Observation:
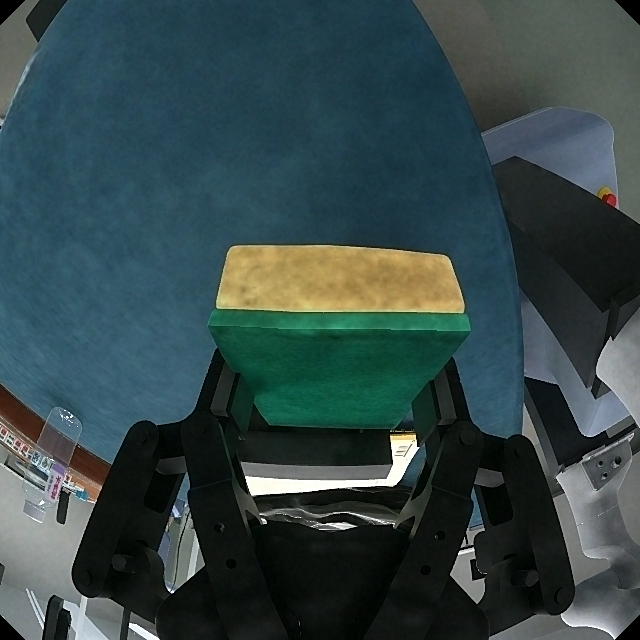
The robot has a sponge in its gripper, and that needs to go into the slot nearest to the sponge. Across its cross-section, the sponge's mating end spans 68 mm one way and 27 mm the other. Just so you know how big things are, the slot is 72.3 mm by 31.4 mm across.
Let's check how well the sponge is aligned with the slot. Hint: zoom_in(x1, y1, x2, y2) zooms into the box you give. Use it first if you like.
zoom_in(160, 170, 520, 530)
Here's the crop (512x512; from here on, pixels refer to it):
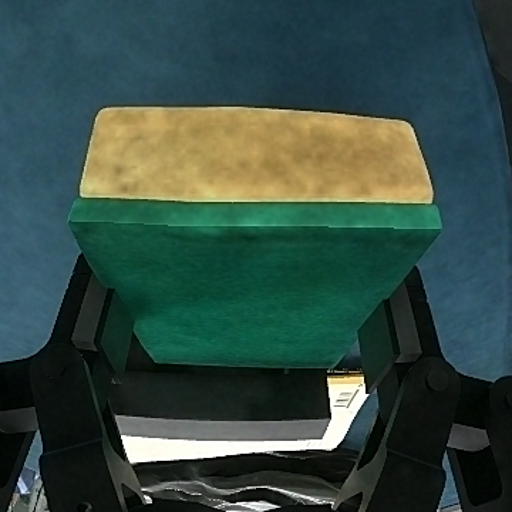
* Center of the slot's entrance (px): [194, 339]
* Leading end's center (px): [244, 335]
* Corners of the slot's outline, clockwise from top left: [114, 305], [284, 307], [289, 374], [99, 368]
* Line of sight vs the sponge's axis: 17°
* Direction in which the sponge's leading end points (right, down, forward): [0.02, 0.55, 0.83]
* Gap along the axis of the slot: 4.9 mm
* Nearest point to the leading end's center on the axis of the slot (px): [193, 332]
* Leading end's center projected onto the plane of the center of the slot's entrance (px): [244, 342]

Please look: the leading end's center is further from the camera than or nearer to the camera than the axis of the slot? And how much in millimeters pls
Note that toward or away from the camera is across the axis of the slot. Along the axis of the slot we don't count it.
3.5 mm nearer

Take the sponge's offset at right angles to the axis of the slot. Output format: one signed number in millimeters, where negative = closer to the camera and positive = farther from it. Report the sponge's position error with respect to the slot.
-3.5

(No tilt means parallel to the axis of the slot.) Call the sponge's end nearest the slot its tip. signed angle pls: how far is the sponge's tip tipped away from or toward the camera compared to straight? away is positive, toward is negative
+16°
